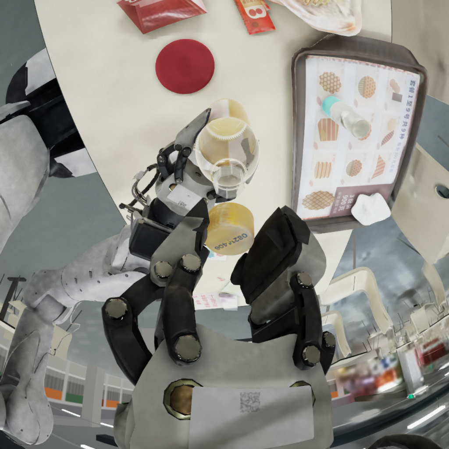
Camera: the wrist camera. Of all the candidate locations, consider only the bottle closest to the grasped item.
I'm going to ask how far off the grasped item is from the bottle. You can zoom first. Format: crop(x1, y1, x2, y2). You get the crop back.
crop(170, 150, 280, 260)
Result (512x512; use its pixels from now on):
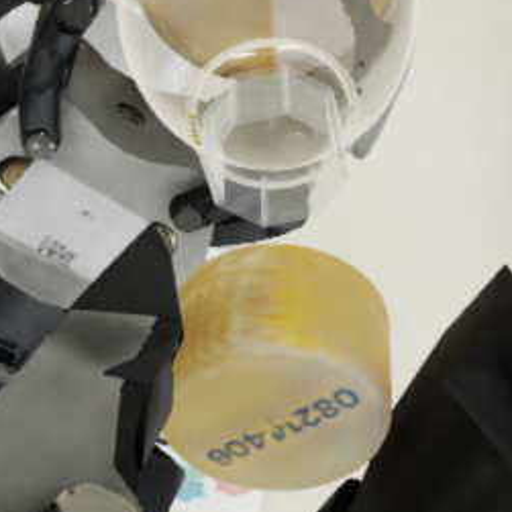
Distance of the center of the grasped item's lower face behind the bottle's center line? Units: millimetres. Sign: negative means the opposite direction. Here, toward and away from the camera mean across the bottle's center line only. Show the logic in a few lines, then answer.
Leading end at (278, 325), bottle at (275, 170)
Gap along the axis ≈ 38.0 mm
Pushed straight on, it lands at (269, 156)
Its miss has a component of 14.0 px toward the viewer
Scale that way ≈ 5.1 px/mm
Offset = 14.0 / 5.1 = 2.7 mm
Answer: -2.7
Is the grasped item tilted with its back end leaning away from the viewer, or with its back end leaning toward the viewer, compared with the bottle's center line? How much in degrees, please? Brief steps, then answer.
If it were straight, the grasped item would be seen about 45° from end-on
It's seen about 45° from end-on
Its back end leans 45 - 45 = 0°
Answer: 0 degrees
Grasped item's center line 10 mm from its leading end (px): (275, 383)
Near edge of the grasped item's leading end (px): (273, 240)
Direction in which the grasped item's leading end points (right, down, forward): [0.05, -0.72, 0.69]
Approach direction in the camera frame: [-0.02, -0.72, 0.70]
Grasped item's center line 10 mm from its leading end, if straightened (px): (280, 382)
